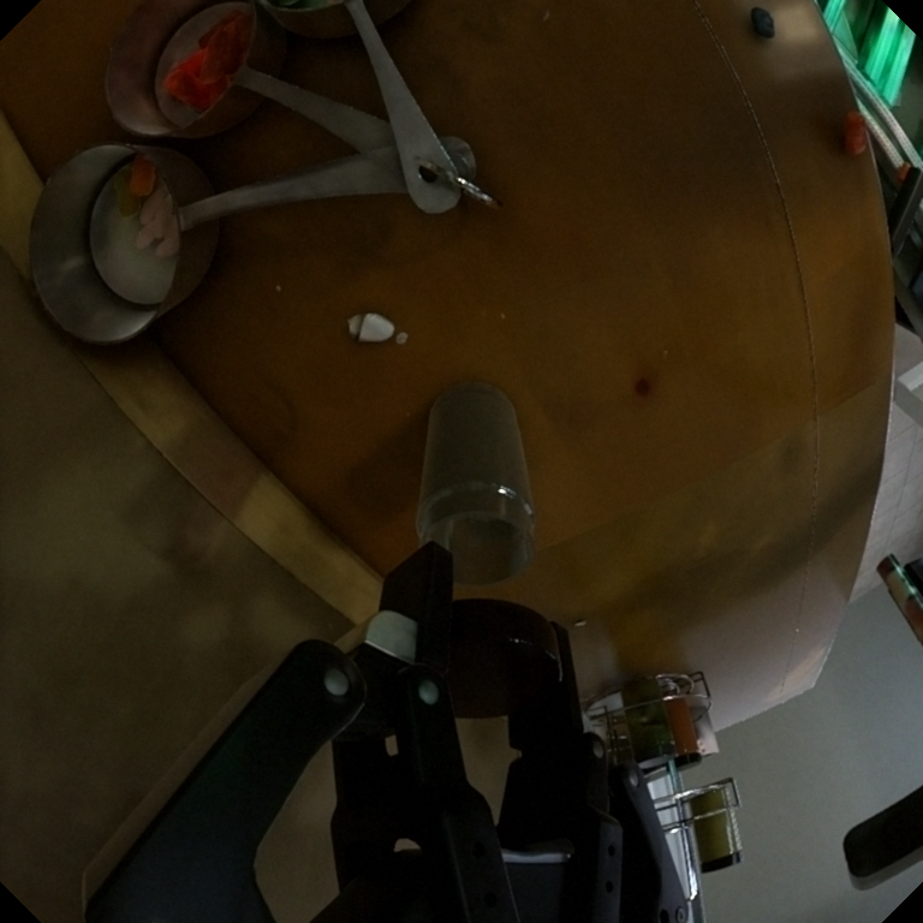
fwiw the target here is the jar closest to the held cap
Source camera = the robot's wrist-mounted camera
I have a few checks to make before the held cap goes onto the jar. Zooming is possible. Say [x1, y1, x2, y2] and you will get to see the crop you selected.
[310, 460, 570, 720]
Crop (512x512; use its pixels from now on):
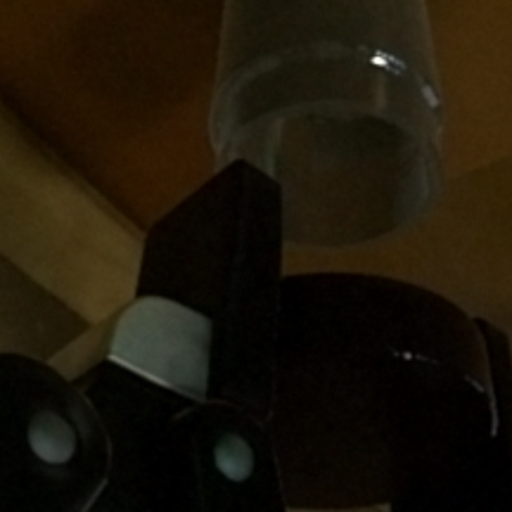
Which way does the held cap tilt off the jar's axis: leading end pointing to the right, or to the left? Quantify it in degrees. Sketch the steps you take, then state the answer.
Leading end at x=328, y=371
10 mm back along its center line: x=329, y=431
If it were straight, that would be at x=329, y=434
The difference has a component of 0.0 px to the left
At about 7.57 px/mm, that's 0.0 / 7.57 = 0.0 mm
Its rear end leans asin(0.0 / 10) = 0° that way
Answer: 0°
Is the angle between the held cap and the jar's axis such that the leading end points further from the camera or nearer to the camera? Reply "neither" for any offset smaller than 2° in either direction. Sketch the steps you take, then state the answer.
Leading end at x=328, y=371
10 mm back along its center line: x=329, y=431
If it were straight, that would be at x=329, y=434
The difference has a component of 2.9 px nearer to the camera
At about 3.02 px/mm, that's 2.9 / 3.02 = 1.0 mm
Its rear end leans asin(1.0 / 10) = 6° that way, so its leading end points further from the camera
Answer: further
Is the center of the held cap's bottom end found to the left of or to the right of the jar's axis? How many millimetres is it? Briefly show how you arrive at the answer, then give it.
Leading end at x=328, y=371, jar at x=329, y=184
Gap along the axis ≈ 35.4 mm
Pushed straight on, it lands at x=324, y=185
Its miss has a component of 4.6 px to the left
Scale that way ≈ 6.01 px/mm
Offset = 4.6 / 6.01 = 0.8 mm
Answer: left, 0.8 mm
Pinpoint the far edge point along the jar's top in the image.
x=330, y=253
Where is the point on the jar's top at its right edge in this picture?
x=444, y=179
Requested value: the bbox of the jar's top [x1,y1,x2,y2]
[213, 99, 442, 253]
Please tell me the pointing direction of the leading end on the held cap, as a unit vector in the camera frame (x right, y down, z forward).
[0.01, -0.51, 0.86]
